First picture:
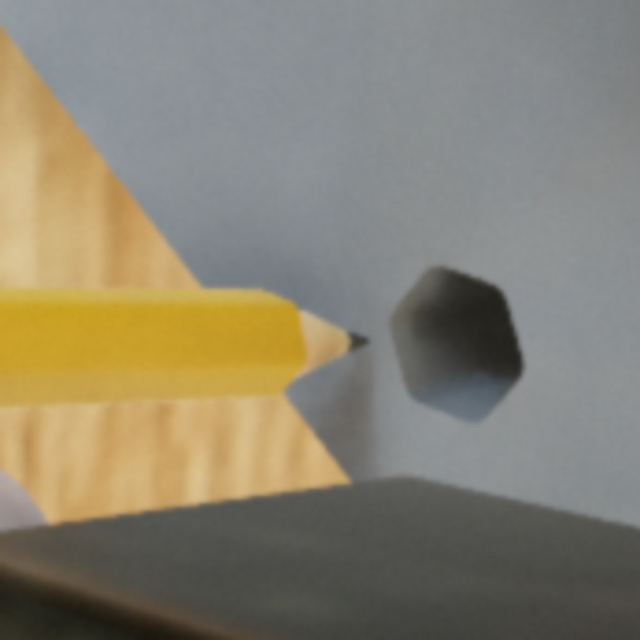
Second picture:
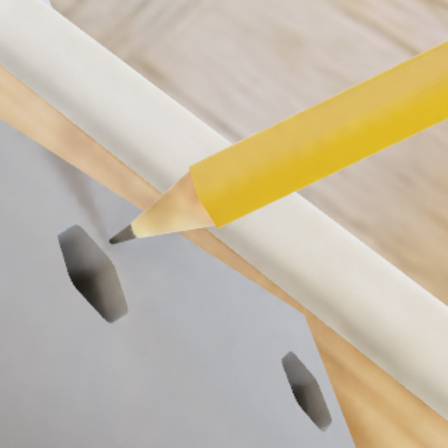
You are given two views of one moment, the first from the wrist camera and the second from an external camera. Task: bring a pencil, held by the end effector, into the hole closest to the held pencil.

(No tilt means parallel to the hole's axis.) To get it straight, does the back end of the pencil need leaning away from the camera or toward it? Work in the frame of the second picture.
Toward the camera
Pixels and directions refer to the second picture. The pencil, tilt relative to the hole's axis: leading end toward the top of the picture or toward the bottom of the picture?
Up
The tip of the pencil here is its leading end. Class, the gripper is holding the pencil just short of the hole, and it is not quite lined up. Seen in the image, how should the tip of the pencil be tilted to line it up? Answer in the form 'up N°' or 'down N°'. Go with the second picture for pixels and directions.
down 5°
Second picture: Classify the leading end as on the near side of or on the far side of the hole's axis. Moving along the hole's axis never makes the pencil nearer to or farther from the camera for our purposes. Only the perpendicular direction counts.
Far side
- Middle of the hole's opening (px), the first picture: (454, 344)
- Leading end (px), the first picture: (366, 341)
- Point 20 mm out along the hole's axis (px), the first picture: (291, 378)
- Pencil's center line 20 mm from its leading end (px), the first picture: (189, 344)
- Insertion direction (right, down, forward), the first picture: [0.68, -0.03, 0.73]
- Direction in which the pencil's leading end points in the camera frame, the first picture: [0.71, 0.07, 0.70]
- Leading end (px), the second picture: (109, 242)
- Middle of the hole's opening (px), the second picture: (93, 272)
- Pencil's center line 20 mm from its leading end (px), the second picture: (274, 162)
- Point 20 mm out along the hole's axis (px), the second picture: (255, 176)
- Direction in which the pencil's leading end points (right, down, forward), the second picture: [-0.89, 0.44, 0.14]
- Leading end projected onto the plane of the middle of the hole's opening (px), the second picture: (107, 243)
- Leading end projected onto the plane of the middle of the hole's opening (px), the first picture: (368, 340)
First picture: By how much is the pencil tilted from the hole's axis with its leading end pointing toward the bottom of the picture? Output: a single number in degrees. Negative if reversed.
6
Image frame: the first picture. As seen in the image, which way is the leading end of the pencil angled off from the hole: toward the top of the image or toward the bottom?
bottom
